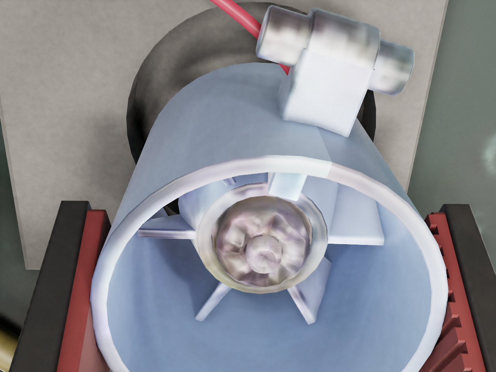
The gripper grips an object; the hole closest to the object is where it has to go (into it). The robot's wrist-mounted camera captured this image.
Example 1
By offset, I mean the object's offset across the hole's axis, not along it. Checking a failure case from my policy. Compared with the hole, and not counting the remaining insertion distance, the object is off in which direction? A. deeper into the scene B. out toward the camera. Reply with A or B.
A
